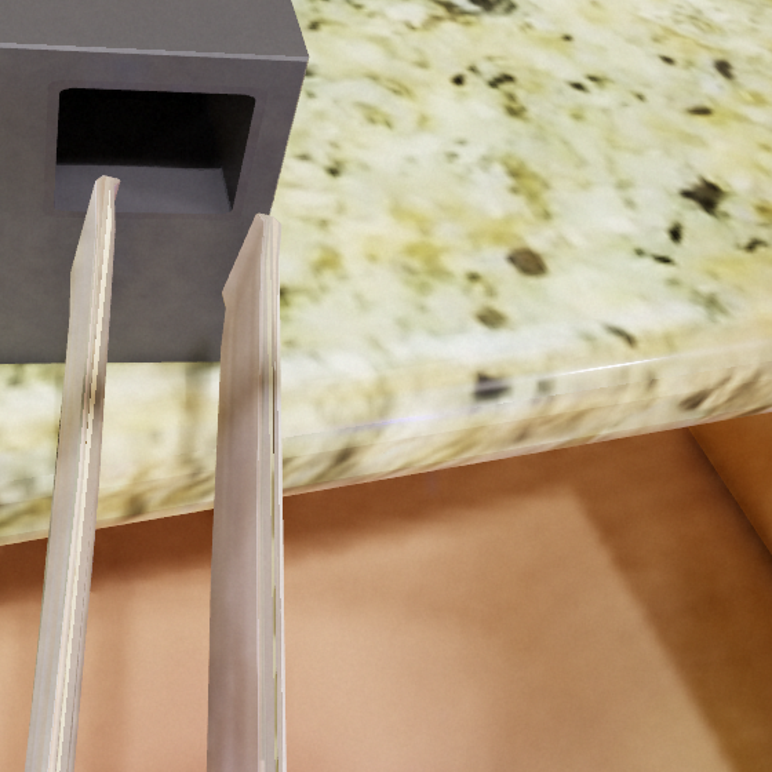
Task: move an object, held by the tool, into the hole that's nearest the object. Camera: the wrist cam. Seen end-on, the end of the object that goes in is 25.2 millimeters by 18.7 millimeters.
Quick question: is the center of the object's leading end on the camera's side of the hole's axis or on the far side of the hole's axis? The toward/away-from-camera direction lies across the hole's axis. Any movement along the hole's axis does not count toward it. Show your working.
Leading end at (173, 239), hole at (151, 155)
Gap along the axis ≈ 23.0 mm
Pushed straight in, it lands at (153, 131)
Its miss has a component of 22.6 px towards the camera
Scale that way ≈ 5.54 px/mm
Offset = 22.6 / 5.54 = 4.1 mm
So: camera's side

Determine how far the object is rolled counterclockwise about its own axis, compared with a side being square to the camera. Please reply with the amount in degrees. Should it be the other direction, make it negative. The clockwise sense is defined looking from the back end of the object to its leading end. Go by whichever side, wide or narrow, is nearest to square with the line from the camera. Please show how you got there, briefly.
Across its leading end, its midline runs from (85, 219) to (259, 259)
Square to the camera, that would run from (83, 234) to (263, 245)
So it's rolled about 13° clockwise
So: -13

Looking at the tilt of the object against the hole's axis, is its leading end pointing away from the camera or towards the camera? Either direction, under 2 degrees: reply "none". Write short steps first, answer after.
If it were straight, the object would be seen about 43° from end-on
It's seen about 44° from end-on
Its back end leans 44 - 43 = 1° away from the camera, so its leading end points towards the camera
So: none

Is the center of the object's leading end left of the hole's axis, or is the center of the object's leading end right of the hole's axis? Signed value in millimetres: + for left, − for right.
-0.9

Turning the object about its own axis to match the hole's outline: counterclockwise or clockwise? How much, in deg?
counterclockwise, 8 degrees

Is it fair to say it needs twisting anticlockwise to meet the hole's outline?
Yes

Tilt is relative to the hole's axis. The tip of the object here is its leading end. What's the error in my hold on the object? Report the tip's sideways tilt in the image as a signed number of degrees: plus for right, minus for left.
10°

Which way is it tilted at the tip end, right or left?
right

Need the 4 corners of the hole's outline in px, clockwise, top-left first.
(59, 87), (257, 95), (231, 214), (53, 211)

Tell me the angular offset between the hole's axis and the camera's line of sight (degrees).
39 degrees

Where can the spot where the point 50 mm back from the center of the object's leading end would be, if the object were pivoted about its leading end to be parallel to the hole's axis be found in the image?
(231, 544)
